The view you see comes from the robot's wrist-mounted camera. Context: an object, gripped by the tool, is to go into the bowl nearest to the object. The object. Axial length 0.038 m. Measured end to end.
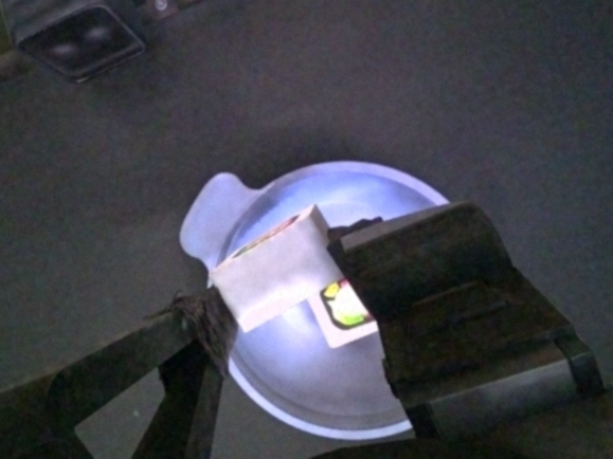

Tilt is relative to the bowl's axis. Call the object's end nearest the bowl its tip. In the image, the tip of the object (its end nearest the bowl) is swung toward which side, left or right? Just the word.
right
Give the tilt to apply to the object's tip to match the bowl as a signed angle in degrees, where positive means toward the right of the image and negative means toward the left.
-2°
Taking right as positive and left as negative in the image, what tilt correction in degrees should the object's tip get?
-2°
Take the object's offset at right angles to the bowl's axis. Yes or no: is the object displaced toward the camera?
Yes
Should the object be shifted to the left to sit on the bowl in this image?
No
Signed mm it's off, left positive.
23.8 mm
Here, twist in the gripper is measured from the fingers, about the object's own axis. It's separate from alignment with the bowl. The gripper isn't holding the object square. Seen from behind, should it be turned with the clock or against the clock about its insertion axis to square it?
It should be turned with the clock.
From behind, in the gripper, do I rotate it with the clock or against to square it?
with
